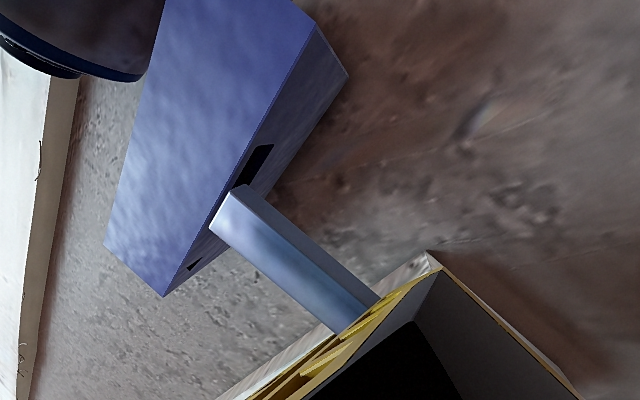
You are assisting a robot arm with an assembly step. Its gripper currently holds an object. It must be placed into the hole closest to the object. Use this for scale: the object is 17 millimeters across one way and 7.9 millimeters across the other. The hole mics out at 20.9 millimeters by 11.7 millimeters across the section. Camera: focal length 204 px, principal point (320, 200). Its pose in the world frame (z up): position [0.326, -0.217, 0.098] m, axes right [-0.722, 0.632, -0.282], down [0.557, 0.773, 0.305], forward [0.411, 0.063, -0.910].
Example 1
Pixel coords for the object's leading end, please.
(225, 205)
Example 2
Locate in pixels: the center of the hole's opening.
(252, 168)
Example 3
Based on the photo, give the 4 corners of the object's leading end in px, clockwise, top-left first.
(228, 189), (245, 181), (223, 217), (206, 228)
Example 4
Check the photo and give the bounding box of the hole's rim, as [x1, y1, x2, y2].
[228, 143, 275, 194]
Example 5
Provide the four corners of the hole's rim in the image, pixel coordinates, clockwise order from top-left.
(256, 145), (275, 143), (248, 186), (228, 194)
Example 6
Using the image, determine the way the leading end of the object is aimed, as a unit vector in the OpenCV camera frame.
[-0.76, -0.65, -0.02]
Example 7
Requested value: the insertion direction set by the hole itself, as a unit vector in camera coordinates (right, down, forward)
[-0.75, -0.66, 0.01]
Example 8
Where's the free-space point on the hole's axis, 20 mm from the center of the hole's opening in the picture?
(295, 206)
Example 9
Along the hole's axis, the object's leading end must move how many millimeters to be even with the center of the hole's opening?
4.3 mm
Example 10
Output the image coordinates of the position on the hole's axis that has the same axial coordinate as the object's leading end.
(261, 176)
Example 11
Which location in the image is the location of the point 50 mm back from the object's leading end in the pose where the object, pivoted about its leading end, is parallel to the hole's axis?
(349, 313)
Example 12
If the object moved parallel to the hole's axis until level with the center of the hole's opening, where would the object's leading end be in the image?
(215, 195)
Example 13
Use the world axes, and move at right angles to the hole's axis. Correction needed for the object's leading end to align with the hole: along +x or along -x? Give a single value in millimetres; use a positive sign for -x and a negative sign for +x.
8.1
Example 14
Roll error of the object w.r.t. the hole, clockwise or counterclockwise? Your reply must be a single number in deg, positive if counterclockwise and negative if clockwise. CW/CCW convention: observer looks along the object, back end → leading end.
1
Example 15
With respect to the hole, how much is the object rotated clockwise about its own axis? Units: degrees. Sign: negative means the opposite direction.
-1
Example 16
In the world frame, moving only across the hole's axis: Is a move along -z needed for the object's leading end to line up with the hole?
Yes
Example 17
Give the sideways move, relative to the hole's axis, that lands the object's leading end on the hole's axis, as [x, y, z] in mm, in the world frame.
[-8.1, -1.5, -12.8]
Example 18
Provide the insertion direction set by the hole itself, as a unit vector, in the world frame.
[0.18, -0.98, 0.00]
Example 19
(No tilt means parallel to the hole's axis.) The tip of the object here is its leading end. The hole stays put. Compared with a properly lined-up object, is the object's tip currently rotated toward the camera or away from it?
The tip is rotated 2° toward the camera.
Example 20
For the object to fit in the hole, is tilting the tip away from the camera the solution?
Yes
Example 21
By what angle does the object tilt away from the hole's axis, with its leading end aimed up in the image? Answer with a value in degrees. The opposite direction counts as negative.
-1
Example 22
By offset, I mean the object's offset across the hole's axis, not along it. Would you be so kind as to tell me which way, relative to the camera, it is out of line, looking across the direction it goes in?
Toward the camera
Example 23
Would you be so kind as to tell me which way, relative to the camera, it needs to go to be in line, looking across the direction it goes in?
Away from the camera
